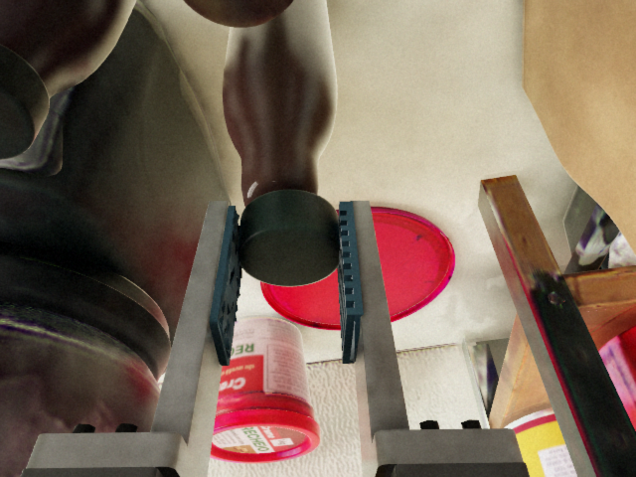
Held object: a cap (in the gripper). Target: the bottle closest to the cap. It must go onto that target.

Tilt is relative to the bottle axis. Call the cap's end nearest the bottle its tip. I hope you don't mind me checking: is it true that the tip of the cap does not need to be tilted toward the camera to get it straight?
Yes
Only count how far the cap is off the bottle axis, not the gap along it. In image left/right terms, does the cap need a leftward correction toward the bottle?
Yes
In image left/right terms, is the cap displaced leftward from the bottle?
No
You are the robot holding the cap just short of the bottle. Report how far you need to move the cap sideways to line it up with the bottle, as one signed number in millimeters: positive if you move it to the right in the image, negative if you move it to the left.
-3.2 mm
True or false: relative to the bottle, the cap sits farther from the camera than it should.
False
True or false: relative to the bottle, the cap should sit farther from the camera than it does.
True
